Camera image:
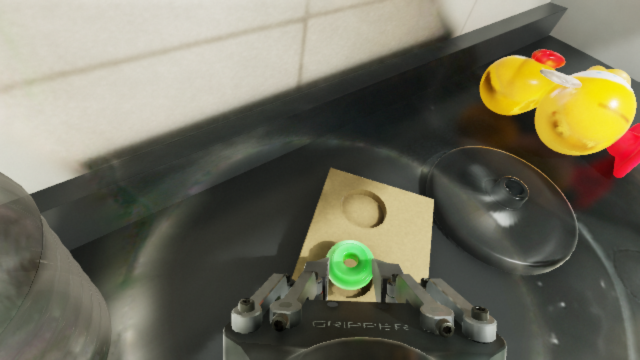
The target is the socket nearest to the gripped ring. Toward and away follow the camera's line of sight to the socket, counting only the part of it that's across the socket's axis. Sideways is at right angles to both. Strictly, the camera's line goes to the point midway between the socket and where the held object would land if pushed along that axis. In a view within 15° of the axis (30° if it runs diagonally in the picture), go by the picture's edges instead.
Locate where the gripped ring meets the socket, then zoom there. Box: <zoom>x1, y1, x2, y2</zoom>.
<zoom>280, 200, 390, 310</zoom>
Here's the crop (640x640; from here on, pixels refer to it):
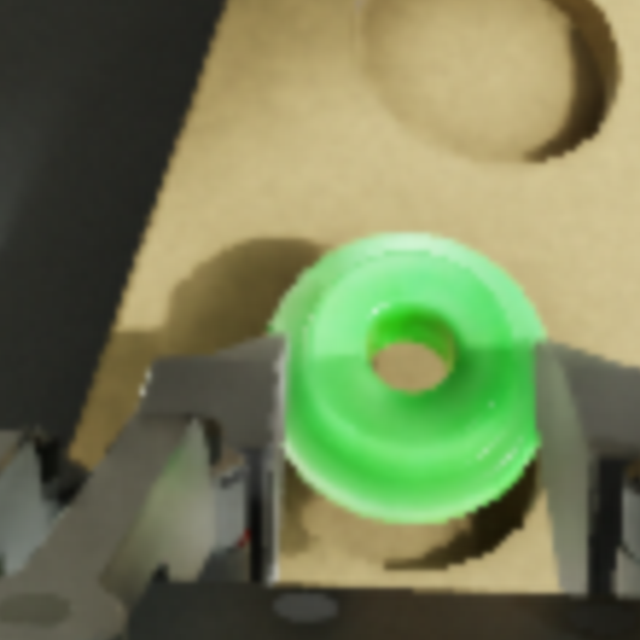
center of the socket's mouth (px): (399, 414)
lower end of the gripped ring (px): (406, 382)
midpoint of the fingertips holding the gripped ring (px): (408, 349)
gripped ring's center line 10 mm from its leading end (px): (409, 354)
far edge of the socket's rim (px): (459, 292)
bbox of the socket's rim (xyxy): [244, 272, 553, 569]
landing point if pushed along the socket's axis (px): (383, 429)
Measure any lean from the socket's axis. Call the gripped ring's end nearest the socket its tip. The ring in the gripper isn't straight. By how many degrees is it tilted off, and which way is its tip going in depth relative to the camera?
11.2°, tip away from the camera
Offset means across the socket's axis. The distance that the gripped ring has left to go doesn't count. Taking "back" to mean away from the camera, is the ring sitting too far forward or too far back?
too far forward
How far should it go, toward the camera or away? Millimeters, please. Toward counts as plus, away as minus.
-2.9 mm
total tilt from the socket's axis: 12.7°
